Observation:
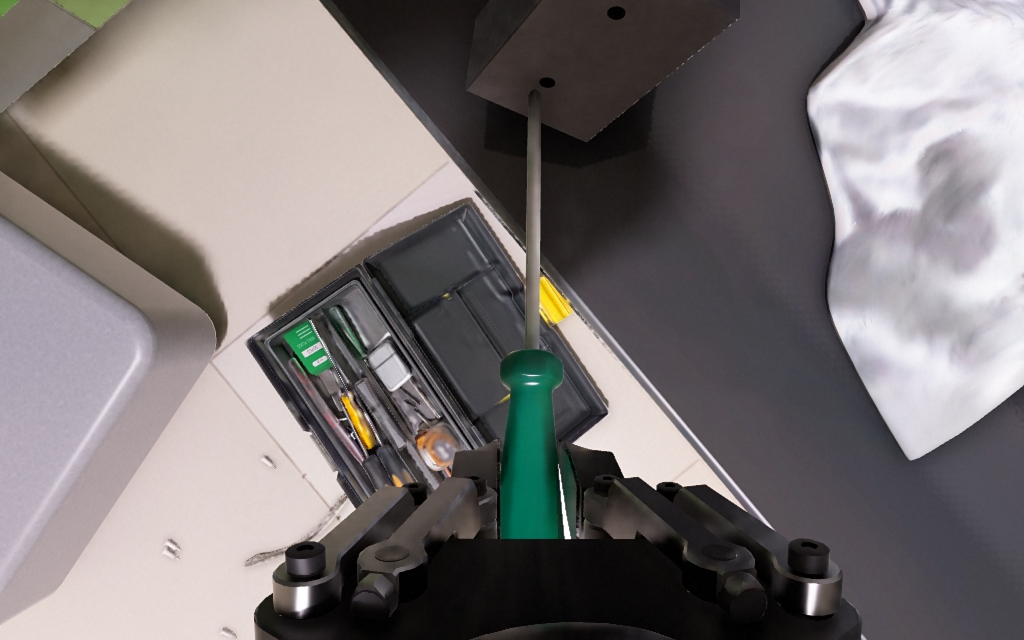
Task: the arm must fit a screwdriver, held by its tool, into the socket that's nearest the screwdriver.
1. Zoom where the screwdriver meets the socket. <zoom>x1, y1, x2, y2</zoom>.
<zoom>490, 70, 600, 180</zoom>
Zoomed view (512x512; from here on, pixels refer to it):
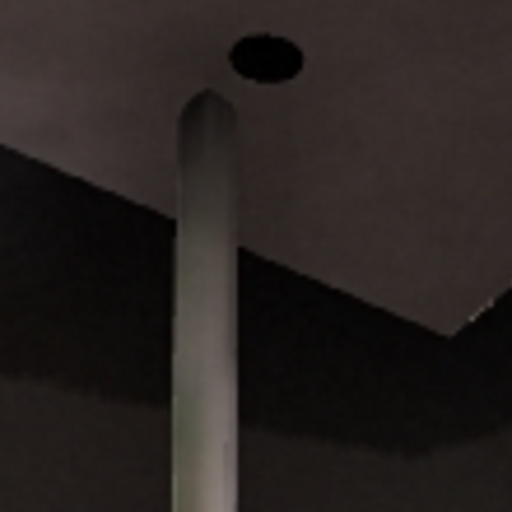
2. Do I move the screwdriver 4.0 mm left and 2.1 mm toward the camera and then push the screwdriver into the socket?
Not yet. That move goes the wrong way. Tilt the screwdriver's tail end 5° left, pivoting on its leading end. Shift the screwdriver 4.0 mm right and 2.1 mm toward the camera. Then slide it straight in.
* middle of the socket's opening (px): [266, 59]
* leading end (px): [208, 102]
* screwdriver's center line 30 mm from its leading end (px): [206, 445]
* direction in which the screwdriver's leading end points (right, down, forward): [0.02, -0.94, 0.34]
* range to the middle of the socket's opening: 28.3 cm
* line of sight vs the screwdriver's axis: 53°
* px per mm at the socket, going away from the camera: 8.6
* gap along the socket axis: 2.9 mm
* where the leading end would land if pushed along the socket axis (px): [211, 71]
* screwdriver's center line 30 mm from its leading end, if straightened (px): [170, 439]
